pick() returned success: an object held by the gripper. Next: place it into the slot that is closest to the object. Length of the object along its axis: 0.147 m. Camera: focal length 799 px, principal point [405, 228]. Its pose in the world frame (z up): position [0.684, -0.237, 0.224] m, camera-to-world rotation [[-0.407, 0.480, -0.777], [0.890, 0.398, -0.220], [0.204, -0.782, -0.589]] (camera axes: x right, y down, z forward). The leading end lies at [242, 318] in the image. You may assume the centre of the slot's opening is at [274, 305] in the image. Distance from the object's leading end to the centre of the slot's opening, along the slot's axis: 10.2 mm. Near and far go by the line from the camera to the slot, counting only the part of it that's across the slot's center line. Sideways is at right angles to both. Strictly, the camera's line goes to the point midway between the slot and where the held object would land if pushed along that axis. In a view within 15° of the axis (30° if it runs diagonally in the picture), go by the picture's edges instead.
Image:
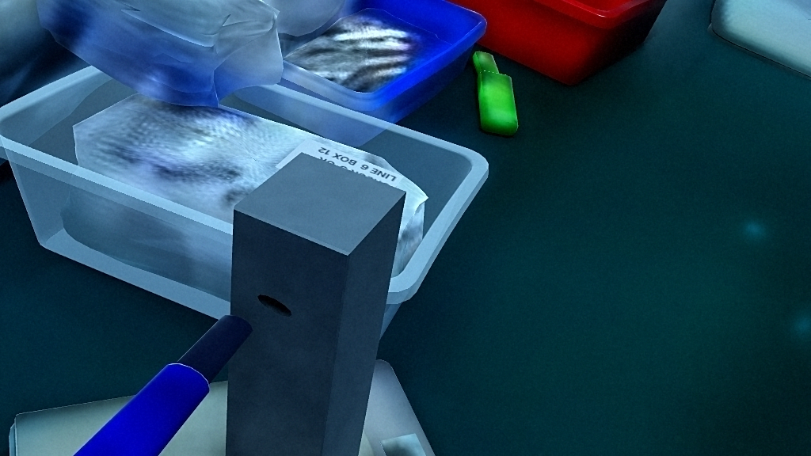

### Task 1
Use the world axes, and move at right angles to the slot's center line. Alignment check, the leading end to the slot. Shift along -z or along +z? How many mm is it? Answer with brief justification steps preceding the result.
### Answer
Move right ≈ 3.0 mm, along [0.00, 0.90, -0.43]
Move farther from the camera ≈ 2.1 mm, along [0.00, -0.43, -0.90]
z: 3.0 × -0.43 + 2.1 × -0.9 = -3.2 mm
Answer: 3.2 mm -z
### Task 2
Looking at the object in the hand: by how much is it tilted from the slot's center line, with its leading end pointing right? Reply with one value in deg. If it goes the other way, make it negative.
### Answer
-2
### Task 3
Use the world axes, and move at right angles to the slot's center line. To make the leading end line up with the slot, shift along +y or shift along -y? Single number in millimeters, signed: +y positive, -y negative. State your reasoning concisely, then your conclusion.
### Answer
Move right ≈ 3.0 mm, along [0.00, 0.90, -0.43]
Move farther from the camera ≈ 2.1 mm, along [0.00, -0.43, -0.90]
y: 3.0 × 0.9 + 2.1 × -0.43 = 1.8 mm
Answer: 1.8
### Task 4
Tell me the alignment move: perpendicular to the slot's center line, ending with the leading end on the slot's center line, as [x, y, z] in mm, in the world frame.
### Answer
[0.0, 1.8, -3.2]
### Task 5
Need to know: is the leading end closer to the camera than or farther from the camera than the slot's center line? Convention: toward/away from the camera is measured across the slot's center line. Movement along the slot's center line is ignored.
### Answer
closer
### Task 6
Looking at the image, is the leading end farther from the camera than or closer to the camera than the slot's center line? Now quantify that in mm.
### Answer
2.1 mm closer
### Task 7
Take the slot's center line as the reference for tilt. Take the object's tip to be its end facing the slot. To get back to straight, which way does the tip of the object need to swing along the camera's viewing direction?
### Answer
Toward the camera
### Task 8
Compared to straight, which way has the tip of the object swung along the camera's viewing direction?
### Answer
Away from the camera
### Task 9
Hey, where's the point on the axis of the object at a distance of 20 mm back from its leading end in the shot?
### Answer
[189, 377]
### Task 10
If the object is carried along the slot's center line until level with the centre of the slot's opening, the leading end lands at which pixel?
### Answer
[269, 291]
